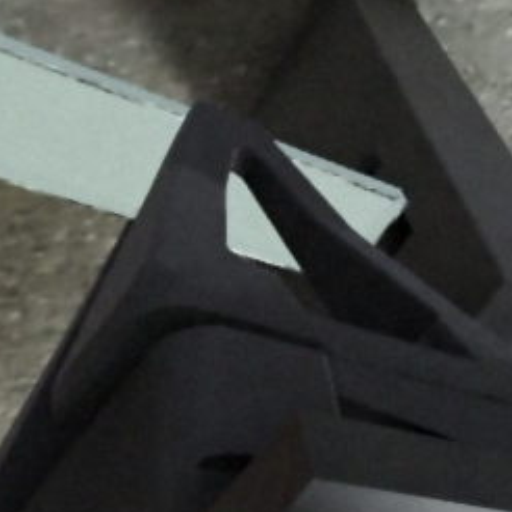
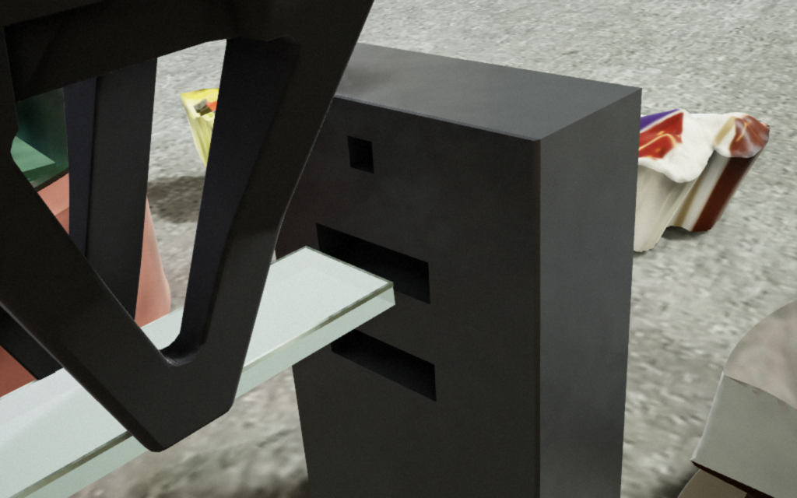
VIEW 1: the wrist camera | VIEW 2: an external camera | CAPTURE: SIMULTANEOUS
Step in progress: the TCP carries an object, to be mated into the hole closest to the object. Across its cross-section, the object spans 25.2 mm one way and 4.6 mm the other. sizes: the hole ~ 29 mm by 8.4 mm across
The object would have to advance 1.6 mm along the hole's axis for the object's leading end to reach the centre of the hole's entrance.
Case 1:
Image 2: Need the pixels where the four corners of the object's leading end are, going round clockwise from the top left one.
(306, 245), (393, 282), (396, 304), (309, 266)

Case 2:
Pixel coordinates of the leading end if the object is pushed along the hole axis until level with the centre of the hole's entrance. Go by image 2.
(354, 270)

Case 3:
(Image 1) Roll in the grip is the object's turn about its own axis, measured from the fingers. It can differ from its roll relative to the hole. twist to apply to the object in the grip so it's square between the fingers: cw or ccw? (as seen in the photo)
cw

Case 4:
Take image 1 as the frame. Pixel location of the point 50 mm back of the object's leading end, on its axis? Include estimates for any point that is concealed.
(175, 169)

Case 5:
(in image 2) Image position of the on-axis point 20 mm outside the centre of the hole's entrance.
(289, 306)

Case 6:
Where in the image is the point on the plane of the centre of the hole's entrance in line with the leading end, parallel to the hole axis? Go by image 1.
(377, 238)

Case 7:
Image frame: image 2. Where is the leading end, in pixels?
(349, 273)

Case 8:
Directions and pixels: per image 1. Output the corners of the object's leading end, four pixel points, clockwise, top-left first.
(401, 189), (408, 203), (342, 285), (336, 269)

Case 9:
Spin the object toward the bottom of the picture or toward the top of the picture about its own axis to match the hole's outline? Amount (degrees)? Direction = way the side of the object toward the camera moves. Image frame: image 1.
Down, 1.1°

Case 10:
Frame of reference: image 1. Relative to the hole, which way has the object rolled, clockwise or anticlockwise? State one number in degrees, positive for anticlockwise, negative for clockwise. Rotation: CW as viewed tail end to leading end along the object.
+1.1

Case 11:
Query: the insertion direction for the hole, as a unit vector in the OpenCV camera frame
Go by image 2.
[0.68, -0.37, 0.63]

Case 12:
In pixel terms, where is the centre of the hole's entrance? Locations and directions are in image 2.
(370, 261)

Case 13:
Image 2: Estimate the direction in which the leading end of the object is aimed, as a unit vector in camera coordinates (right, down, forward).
[0.72, -0.39, 0.58]

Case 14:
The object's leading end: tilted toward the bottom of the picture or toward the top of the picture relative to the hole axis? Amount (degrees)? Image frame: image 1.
Down, 4.0°

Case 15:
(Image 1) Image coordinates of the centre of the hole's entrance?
(370, 264)

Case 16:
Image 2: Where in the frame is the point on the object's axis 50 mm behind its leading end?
(111, 402)

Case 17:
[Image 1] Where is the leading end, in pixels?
(371, 237)

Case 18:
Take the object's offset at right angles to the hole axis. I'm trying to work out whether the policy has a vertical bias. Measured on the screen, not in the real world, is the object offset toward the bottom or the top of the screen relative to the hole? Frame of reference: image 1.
Top

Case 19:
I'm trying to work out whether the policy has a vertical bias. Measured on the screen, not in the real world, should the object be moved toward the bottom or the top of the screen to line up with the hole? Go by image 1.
Bottom

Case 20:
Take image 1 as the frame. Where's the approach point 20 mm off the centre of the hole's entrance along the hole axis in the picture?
(295, 247)

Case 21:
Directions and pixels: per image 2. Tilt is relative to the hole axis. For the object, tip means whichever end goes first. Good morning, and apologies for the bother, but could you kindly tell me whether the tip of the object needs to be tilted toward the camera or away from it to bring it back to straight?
Away

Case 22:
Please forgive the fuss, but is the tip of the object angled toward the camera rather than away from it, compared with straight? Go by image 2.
Yes
